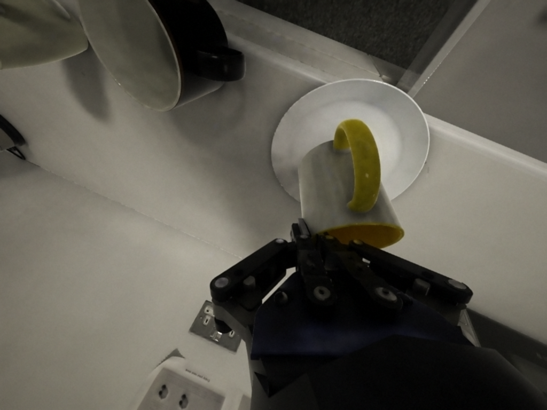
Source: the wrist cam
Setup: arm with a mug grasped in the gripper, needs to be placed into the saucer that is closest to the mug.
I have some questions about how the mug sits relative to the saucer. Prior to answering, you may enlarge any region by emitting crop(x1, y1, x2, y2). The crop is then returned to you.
crop(210, 0, 530, 320)
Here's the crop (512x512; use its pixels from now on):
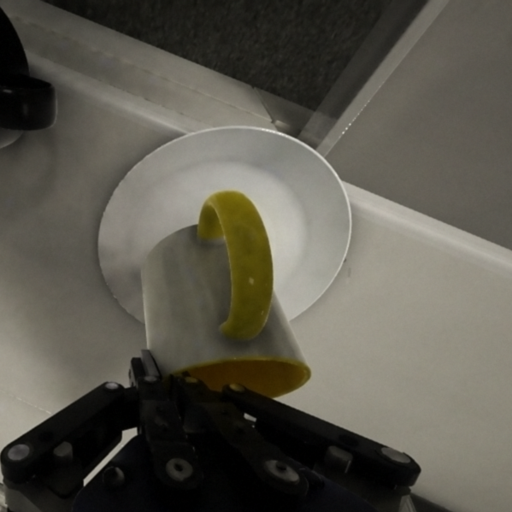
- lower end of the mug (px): [194, 266]
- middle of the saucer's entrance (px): [202, 263]
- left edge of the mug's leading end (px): [141, 273]
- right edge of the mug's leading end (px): [250, 259]
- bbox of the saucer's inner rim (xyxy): [100, 131, 345, 338]
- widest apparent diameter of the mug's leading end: 115 px
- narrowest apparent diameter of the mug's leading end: 72 px
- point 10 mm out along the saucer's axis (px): [201, 269]
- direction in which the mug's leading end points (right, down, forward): [0.01, -0.85, 0.53]
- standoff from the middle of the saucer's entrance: 28.1 mm
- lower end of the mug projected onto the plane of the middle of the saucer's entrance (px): [197, 248]
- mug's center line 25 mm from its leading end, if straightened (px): [191, 285]
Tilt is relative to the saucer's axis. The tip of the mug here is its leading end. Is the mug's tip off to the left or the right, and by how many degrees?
The left, 16°
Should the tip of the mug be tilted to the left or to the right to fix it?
The tip should be tilted to the right.
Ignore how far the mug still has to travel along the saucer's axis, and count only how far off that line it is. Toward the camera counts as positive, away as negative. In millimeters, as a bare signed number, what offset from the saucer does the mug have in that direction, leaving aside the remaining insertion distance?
13.5
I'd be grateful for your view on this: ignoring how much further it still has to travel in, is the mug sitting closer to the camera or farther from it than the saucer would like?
closer
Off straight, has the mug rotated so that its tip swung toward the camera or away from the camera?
Toward the camera
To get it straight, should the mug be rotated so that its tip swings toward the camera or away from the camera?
Away from the camera
